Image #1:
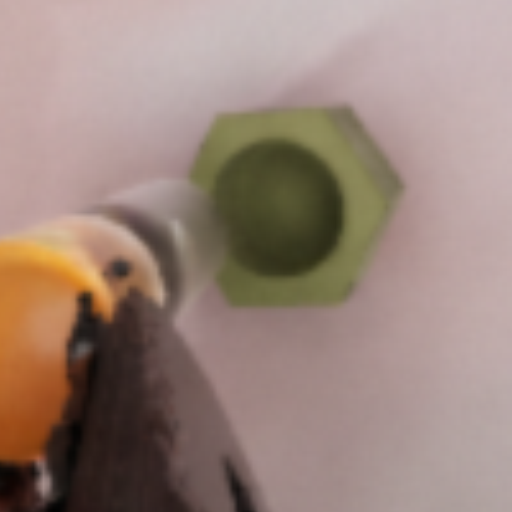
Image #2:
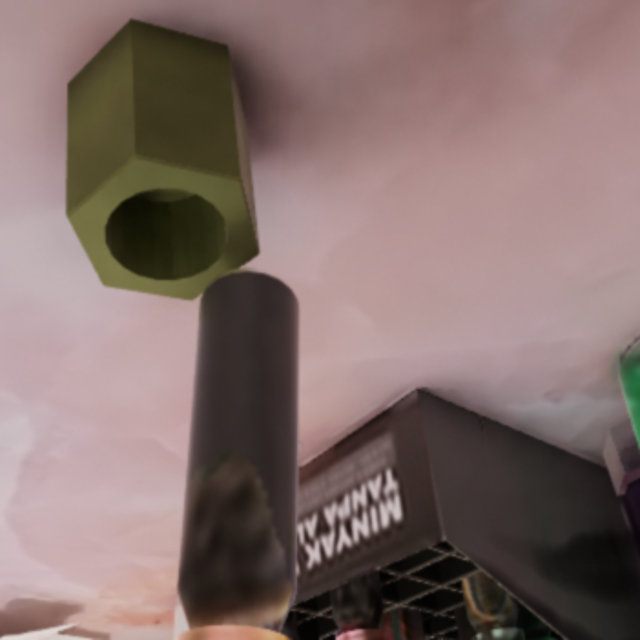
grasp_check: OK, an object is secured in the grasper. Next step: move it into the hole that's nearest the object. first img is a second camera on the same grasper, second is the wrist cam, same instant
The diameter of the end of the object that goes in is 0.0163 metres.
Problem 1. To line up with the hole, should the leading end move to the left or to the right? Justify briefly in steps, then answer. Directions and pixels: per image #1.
Leading end at [172, 236], hole at [276, 208]
Gap along the axis ≈ 12.8 mm
Pushed straight in, it lands at [194, 226]
Its miss has a component of 82.4 px to the left
Scale that way ≈ 6.5 px/mm
Offset = 82.4 / 6.5 = 12.7 mm
Answer: right
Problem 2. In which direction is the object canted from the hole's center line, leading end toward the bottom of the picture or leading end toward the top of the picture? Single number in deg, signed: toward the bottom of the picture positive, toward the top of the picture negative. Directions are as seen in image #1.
1
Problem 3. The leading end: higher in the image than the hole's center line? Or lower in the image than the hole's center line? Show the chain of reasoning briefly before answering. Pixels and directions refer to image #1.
Leading end at [172, 236], hole at [276, 208]
Gap along the axis ≈ 12.8 mm
Pushed straight in, it lands at [194, 226]
Its miss has a component of 21.0 px toward the bottom of the picture
Scale that way ≈ 6.79 px/mm
Offset = 21.0 / 6.79 = 3.1 mm
Answer: lower
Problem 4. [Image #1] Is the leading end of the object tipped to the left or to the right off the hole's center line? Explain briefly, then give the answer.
Leading end at [172, 236]
50 mm back along its center line: [103, 285]
If it were straight, that would be at [49, 290]
The difference has a component of 53.2 px to the right
At about 8.96 px/mm, that's 53.2 / 8.96 = 5.9 mm
Its rear end leans asin(5.9 / 50) = 7° that way, so its leading end points to the left
Answer: left
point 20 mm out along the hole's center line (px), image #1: [249, 222]
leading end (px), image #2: [250, 302]
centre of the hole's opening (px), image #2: [166, 237]
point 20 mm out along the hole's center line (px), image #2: [171, 335]
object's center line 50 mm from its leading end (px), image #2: [235, 583]
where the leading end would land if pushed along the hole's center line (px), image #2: [244, 242]
